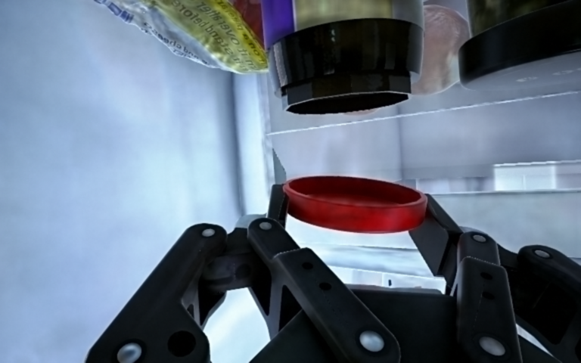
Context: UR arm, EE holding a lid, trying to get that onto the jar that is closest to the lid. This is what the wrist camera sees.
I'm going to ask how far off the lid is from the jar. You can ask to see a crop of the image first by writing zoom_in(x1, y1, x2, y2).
zoom_in(200, 40, 440, 280)
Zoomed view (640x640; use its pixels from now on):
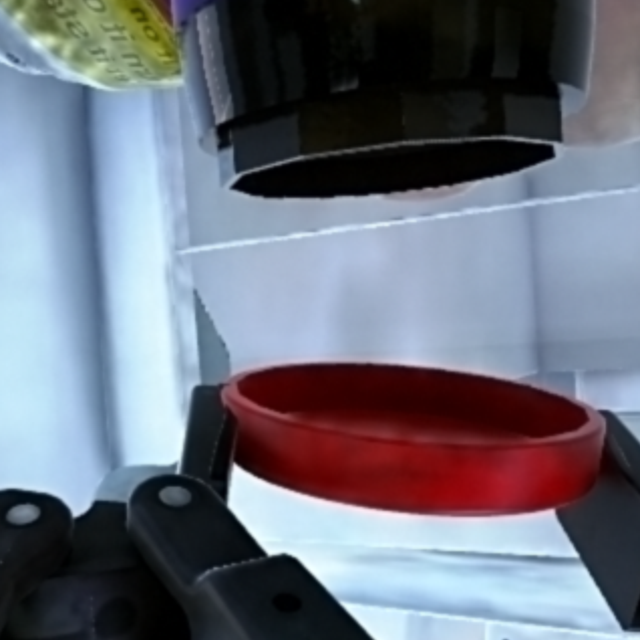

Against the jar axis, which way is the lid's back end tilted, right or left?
left

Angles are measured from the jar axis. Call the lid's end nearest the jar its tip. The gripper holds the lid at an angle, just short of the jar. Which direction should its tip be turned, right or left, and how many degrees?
Left, 9 degrees

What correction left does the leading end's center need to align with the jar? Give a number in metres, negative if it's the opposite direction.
0.0004

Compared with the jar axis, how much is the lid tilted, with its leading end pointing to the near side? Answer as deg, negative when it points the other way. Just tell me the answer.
6

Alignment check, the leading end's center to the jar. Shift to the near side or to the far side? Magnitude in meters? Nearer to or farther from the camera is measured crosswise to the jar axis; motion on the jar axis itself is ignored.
Can't tell exactly from this view: probably between 0.0080 m to the near side and 0.0020 m to the far side. I'd look again from closer, or from another side.

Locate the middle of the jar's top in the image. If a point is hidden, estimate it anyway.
(389, 173)

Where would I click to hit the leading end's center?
(407, 395)

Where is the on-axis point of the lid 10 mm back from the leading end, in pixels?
(402, 451)

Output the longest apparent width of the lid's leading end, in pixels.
385 px

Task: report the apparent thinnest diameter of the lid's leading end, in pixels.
76 px

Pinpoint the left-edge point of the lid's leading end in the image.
(224, 379)

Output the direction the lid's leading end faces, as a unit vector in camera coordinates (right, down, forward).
[0.05, -0.98, -0.19]

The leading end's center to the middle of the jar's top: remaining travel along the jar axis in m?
0.0378 m

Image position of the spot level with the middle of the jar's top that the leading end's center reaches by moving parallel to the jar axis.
(391, 172)

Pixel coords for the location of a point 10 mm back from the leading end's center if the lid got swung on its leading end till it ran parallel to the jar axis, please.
(411, 453)
